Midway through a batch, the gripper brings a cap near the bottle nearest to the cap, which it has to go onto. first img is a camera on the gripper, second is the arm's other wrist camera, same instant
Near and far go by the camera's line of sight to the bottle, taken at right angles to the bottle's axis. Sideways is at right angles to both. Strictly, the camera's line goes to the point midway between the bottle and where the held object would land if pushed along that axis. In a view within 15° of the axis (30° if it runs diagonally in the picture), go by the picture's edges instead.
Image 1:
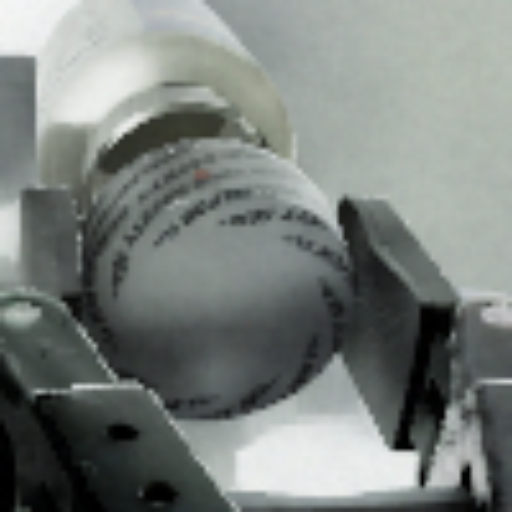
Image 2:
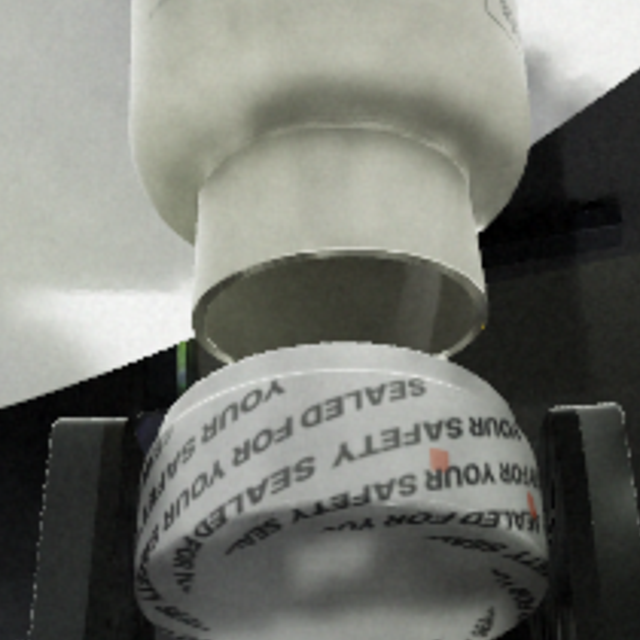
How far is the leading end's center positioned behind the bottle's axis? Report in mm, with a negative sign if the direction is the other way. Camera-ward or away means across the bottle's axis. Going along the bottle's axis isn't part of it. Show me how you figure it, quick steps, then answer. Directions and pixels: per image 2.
Image 2: leading end at [338, 448], bottle at [340, 326]
Image 1: leading end at [201, 246], bottle at [184, 201]
Let g be the gap along the axis, d the offset away from image 2's camera, and s the offset to the right in image 2
s ≈ -0.8 mm
In image 2 it looks 12.6 mm out along the axis: 0.89 g + 0.45 d = 12.6
In image 1 it looks 7.3 mm out along the axis: 0.36 g - 0.86 d - 0.37 s = 7.3
Solving: g = 15.1 mm, d = -1.8 mm
=> -1.8
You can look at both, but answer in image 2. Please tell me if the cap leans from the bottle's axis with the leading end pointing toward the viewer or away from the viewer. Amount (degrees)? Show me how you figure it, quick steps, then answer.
If it were straight, the cap would be seen about 70° from end-on
It's seen about 58° from end-on
Its tail end leans 70 - 58 = 12° toward the viewer, so its leading end points away from the viewer
=> Away, 12°
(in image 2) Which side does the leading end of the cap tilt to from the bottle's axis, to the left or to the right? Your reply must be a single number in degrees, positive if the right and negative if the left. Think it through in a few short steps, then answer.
Leading end at [338, 448]
10 mm back along its center line: [341, 533]
If it were straight, that would be at [342, 541]
The difference has a component of 0.8 px to the left
At about 9.97 px/mm, that's 0.8 / 9.97 = 0.1 mm
Its tail end leans asin(0.1 / 10) = 1° that way, so its leading end points to the right
=> +1
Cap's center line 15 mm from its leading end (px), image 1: [216, 305]
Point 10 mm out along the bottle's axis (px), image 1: [192, 222]
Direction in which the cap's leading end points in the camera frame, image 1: [-0.01, -0.49, 0.87]
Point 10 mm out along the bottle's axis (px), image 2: [344, 410]
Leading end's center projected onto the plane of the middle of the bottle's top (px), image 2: [333, 318]
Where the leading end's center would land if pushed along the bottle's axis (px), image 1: [188, 212]
